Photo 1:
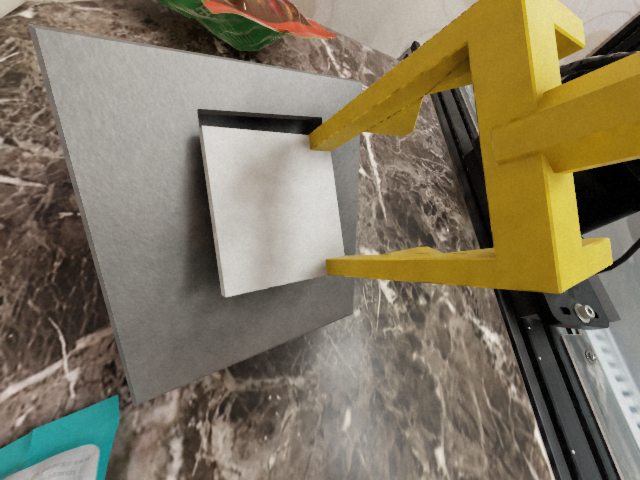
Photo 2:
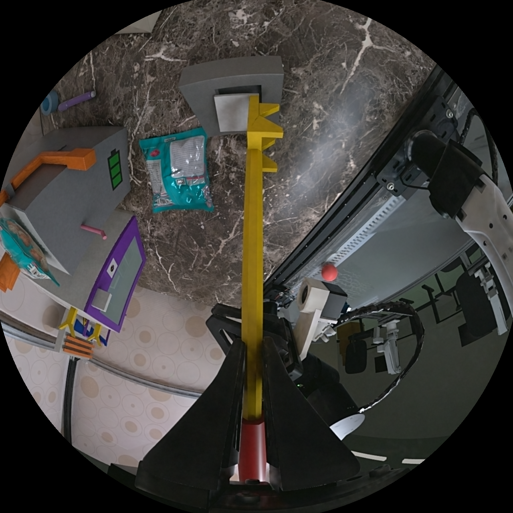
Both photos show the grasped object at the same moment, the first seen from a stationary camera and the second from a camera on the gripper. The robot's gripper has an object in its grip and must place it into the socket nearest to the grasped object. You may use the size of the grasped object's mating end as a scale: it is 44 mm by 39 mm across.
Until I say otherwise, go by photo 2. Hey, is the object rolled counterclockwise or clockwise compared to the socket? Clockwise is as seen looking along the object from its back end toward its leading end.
Clockwise
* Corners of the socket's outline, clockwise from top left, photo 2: x=214, y=89, x=261, y=84, x=262, y=113, x=224, y=116
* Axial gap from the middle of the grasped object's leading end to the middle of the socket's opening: 10.2 mm
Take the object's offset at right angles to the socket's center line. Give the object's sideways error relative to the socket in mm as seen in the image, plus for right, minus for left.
-2.4 mm
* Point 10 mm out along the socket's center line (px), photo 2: x=240, y=108
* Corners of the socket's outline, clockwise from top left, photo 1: x=196, y=108, x=322, y=117, x=322, y=242, x=217, y=266
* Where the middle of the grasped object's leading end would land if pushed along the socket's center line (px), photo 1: x=264, y=204
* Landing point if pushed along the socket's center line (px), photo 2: x=238, y=105
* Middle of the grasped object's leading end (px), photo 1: x=278, y=209
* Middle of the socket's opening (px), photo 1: x=271, y=188
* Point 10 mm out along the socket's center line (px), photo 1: x=286, y=192
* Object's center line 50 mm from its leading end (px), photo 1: x=410, y=156
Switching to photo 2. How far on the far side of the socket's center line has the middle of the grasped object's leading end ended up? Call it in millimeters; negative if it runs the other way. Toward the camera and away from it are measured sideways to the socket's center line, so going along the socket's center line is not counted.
5.1
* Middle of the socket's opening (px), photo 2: x=240, y=101
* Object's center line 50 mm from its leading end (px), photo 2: x=233, y=144
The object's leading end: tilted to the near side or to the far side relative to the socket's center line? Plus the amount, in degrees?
Far side, 19°
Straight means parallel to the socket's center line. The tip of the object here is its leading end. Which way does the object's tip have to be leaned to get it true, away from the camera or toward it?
Toward
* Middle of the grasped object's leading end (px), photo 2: x=237, y=112
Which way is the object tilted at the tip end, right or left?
Right
